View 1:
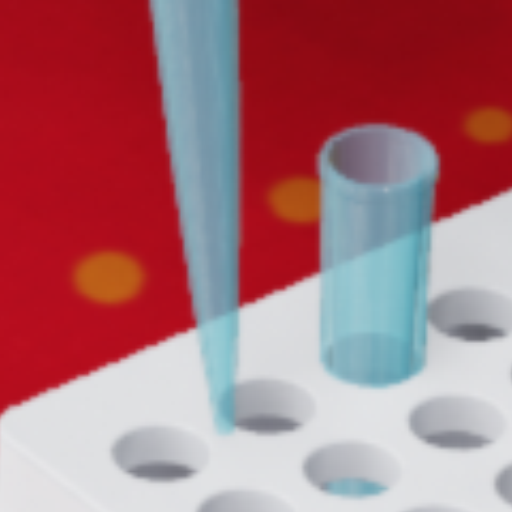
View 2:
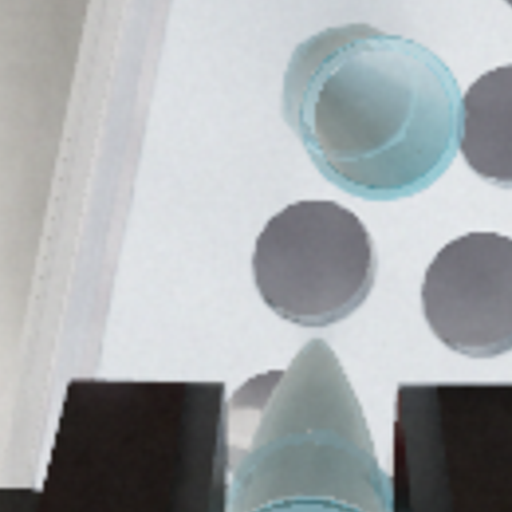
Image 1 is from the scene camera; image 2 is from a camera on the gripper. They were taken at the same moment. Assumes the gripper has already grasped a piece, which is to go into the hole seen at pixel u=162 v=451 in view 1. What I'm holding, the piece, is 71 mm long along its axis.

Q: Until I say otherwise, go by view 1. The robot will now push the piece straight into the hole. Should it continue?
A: Not yet. Tilt the piece's tail end 4 degrees to the right and 4 degrees nearer to the camera, pivoting on its leading end. Shift the piece 4.8 mm to the left and 2.5 mm nearer to the camera. Then slide it straight in.
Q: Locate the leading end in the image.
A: (225, 431)
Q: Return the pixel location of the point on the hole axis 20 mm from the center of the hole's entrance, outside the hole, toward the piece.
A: (166, 238)
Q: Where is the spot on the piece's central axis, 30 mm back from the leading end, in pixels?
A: (201, 96)
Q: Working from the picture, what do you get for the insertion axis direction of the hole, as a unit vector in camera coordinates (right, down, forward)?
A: [-0.03, 0.80, 0.59]
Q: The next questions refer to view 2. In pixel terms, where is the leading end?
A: (316, 349)
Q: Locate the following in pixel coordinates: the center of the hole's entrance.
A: (281, 431)
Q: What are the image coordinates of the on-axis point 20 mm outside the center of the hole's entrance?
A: (311, 493)
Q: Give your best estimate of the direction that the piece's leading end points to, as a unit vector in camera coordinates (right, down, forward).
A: [-0.02, 0.00, 1.00]
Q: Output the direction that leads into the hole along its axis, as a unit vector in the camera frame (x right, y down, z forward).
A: [-0.12, 0.00, 0.99]
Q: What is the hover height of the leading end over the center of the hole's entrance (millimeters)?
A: 0.3 mm
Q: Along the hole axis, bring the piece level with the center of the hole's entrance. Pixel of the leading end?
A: (316, 348)
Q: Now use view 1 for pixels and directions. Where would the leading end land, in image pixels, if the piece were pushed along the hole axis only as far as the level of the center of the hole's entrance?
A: (224, 434)
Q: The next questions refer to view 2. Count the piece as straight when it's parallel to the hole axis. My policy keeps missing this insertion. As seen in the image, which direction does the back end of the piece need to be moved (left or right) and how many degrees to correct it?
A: Right, 6 degrees
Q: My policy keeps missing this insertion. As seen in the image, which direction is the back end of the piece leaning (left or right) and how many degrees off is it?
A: Left, 6 degrees
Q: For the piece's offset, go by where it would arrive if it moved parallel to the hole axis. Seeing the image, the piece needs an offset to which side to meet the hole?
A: The left
